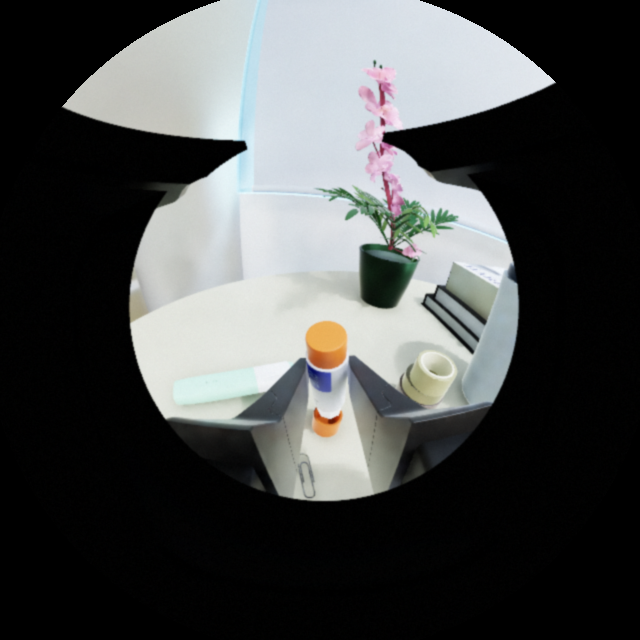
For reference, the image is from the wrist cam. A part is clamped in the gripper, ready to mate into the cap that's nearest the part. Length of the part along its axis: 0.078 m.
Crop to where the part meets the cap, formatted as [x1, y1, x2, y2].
[270, 320, 390, 440]
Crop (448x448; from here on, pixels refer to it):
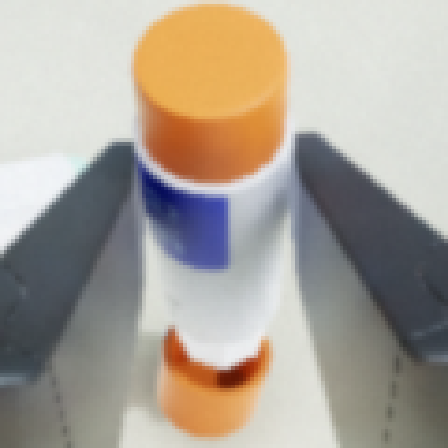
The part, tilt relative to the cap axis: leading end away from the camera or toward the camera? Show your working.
If it were straight, the part would be seen about 35° from end-on
It's seen about 23° from end-on
Its top leans 35 - 23 = 12° toward the camera, so its leading end points away from the camera
=> Away
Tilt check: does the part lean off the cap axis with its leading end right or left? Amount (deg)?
Right, 5°
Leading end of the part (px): (221, 328)
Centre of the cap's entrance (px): (217, 350)
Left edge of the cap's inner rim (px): (171, 340)
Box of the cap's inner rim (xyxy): [170, 312, 263, 390]
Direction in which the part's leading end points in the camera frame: [0.05, 0.71, 0.71]
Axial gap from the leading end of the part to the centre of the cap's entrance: 8.0 mm
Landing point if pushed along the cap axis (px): (217, 351)
